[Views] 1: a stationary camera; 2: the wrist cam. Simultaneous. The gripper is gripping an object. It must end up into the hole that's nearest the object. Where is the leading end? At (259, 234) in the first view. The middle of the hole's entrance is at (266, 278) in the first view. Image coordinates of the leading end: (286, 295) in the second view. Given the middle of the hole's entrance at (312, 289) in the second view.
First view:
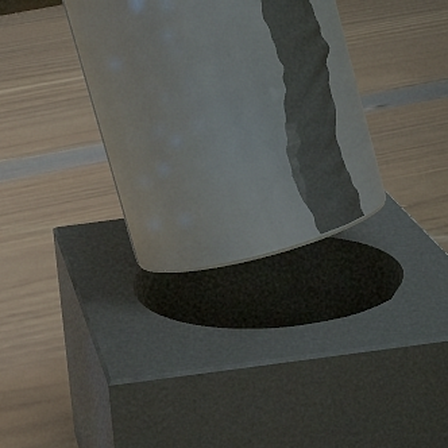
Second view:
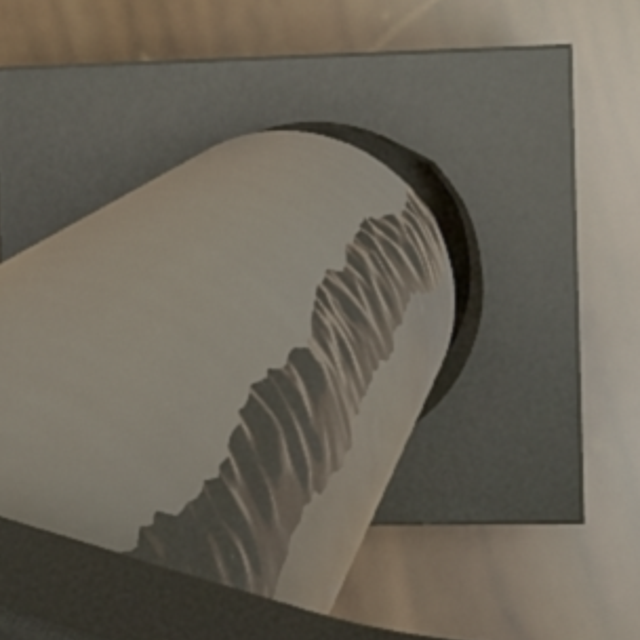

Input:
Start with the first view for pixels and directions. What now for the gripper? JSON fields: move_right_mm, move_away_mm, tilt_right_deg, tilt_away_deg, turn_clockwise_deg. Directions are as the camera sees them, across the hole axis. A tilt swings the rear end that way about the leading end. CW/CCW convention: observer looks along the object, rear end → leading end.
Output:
{"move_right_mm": 0.7, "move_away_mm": -3.1, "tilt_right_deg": 11, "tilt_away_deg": -8, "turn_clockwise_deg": 0}
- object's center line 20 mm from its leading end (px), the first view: (230, 128)
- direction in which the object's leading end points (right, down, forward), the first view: [0.29, 0.94, 0.17]
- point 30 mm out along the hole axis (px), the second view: (300, 308)
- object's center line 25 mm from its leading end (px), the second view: (240, 345)
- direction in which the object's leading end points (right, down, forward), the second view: [0.27, -0.19, 0.95]
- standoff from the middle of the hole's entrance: 7.3 mm
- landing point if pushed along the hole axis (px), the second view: (290, 291)
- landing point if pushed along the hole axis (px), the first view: (261, 273)
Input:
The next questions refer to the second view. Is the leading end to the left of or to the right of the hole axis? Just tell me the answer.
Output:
left
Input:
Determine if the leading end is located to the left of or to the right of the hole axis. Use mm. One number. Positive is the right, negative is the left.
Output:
-3.1
